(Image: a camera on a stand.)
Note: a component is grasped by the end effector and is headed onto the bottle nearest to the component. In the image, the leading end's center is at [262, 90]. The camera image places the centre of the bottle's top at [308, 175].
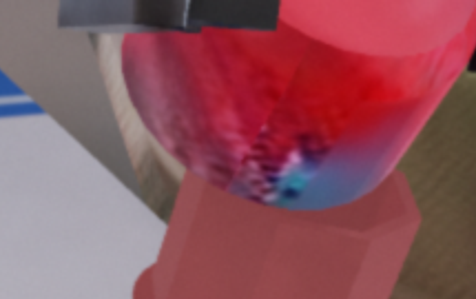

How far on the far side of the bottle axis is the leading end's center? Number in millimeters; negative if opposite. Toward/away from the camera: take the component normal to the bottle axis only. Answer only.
-3.4
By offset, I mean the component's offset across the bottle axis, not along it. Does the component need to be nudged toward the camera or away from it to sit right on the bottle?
Away from it
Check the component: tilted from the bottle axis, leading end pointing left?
yes
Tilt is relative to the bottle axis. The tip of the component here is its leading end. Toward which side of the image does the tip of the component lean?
Left
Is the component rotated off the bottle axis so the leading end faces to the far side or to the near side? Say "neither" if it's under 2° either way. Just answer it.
far side
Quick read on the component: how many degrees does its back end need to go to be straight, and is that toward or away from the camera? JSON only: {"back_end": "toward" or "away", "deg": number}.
{"back_end": "away", "deg": 20}
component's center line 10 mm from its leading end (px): [304, 19]
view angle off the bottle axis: 65°
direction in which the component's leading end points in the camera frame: [-0.25, 0.50, 0.83]
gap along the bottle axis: 8.5 mm
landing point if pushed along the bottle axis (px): [236, 167]
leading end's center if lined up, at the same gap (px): [336, 100]
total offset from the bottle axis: 7.7 mm
